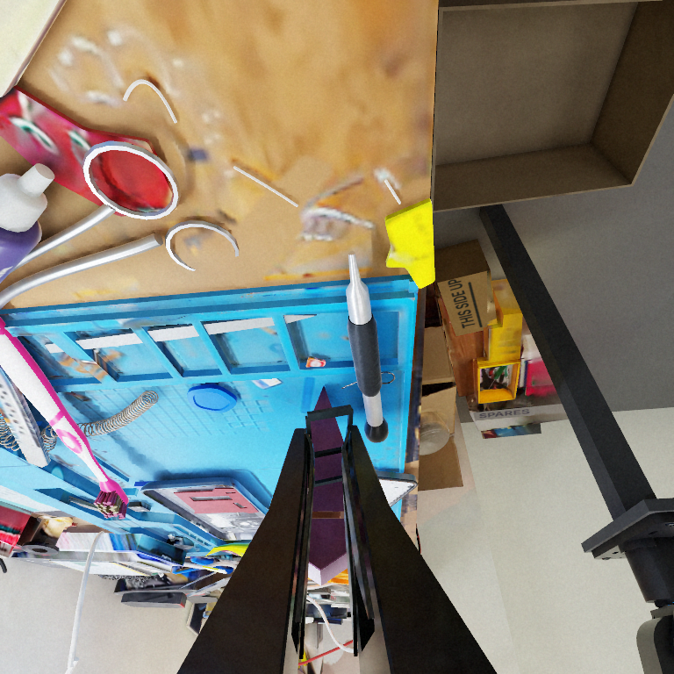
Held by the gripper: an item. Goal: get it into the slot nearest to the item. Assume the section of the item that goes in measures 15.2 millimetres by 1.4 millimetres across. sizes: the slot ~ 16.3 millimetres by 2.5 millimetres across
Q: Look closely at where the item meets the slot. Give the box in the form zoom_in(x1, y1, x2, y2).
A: zoom_in(270, 410, 420, 560)
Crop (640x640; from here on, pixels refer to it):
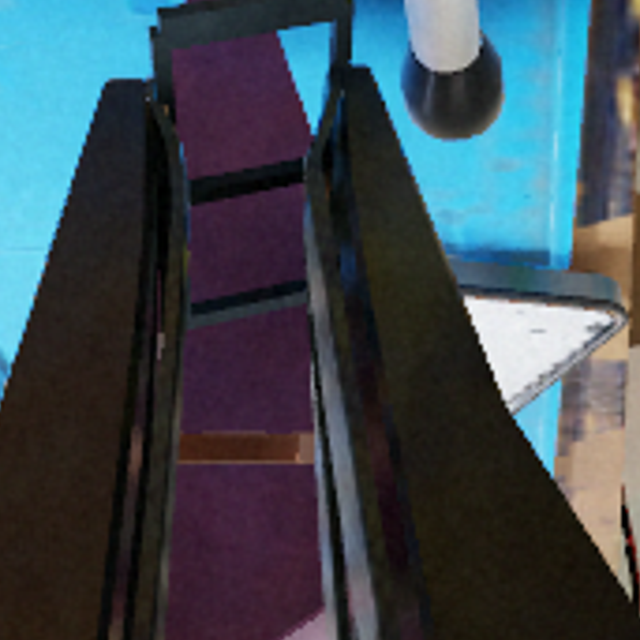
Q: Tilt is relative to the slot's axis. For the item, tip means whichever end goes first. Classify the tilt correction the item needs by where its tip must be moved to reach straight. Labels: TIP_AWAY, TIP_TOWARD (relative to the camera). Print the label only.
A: TIP_AWAY
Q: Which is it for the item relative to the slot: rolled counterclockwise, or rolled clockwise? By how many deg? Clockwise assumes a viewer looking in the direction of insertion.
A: 15° counterclockwise
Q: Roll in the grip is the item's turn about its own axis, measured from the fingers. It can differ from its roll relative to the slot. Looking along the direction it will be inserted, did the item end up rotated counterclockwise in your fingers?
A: Yes
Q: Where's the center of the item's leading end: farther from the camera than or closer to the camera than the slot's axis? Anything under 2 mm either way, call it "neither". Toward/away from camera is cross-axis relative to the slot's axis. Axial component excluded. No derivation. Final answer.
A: Farther
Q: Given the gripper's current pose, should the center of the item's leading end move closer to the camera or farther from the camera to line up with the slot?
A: Closer
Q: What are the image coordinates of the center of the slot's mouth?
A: (217, 448)
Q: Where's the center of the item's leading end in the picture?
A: (255, 307)
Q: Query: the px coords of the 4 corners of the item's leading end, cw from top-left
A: (172, 319), (332, 284), (337, 296), (175, 332)
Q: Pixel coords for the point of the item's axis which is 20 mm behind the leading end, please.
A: (255, 127)
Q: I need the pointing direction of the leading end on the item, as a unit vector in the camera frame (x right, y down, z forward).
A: [-0.01, 0.89, 0.46]
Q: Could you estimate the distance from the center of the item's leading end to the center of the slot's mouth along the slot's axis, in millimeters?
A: 32.0
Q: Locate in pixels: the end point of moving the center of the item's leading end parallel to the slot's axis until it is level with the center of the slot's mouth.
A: (253, 421)
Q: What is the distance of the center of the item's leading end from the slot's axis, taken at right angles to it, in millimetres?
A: 4.3
